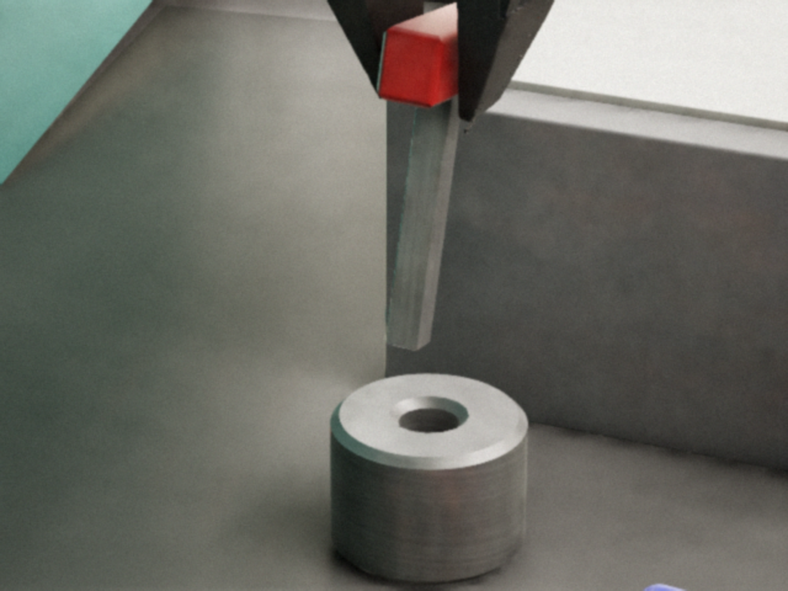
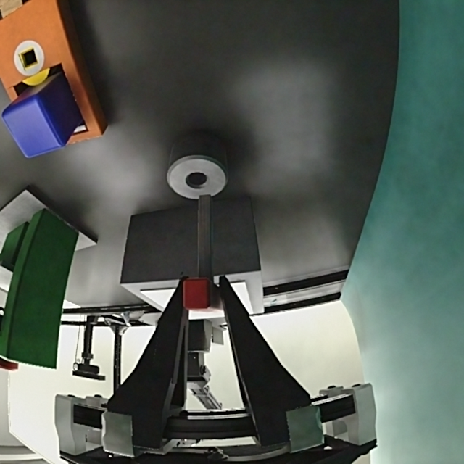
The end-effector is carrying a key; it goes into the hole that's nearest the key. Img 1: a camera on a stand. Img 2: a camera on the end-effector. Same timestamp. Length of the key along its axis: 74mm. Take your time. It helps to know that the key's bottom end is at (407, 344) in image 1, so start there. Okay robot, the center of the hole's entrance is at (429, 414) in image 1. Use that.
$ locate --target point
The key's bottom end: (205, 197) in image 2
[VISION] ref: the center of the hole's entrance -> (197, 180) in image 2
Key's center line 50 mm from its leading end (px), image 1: (436, 124)
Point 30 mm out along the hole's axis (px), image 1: (430, 292)
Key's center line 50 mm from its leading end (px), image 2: (206, 270)
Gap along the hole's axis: 16 mm
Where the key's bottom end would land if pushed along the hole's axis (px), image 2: (205, 180)
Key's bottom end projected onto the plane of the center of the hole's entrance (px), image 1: (406, 407)
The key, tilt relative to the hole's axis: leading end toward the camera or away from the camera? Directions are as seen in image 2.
Toward
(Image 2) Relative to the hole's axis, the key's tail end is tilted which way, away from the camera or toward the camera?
Away
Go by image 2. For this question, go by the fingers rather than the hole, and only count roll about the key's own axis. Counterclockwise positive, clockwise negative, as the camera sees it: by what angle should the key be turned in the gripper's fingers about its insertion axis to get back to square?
-11°
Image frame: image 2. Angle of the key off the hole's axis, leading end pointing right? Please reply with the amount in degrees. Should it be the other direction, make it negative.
0
